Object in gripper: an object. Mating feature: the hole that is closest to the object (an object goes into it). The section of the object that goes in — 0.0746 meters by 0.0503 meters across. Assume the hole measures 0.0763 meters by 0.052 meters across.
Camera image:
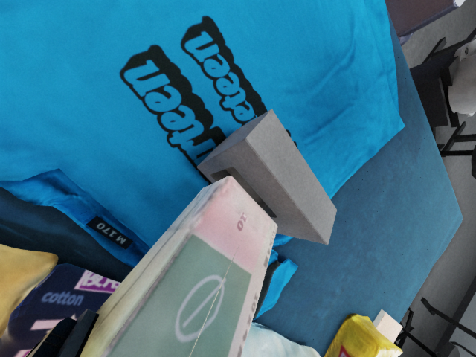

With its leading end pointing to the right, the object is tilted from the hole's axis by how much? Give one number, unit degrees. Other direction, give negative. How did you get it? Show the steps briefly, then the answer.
Leading end at [240, 205]
50 mm back along its center line: [216, 251]
If it were straight, that would be at [210, 249]
The difference has a component of 5.3 px to the right
At about 1.19 px/mm, that's 5.3 / 1.19 = 4.5 mm
Its tail end leans asin(4.5 / 50) = 5° that way, so its leading end points to the left
=> -5
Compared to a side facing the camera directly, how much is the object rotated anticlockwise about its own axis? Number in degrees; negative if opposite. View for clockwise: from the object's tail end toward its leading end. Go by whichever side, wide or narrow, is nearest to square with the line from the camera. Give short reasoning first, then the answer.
Across its leading end, its midline runs from [216, 180] to [260, 226]
Square to the camera, that would run from [210, 189] to [271, 222]
So it's rolled about 30° clockwise
=> -30
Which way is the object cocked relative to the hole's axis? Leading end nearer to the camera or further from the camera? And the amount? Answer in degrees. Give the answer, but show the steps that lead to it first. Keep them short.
If it were straight, the object would be seen about 69° from end-on
It's seen about 58° from end-on
Its tail end leans 69 - 58 = 11° nearer to the camera, so its leading end points further from the camera
=> 11° further
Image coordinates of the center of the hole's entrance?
[242, 195]
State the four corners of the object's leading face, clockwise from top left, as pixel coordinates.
[204, 187], [232, 173], [278, 224], [245, 227]
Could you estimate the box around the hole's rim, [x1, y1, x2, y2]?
[209, 165, 278, 218]
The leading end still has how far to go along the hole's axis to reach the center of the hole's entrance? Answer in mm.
13.6 mm
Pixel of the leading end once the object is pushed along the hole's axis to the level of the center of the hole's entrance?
[246, 195]
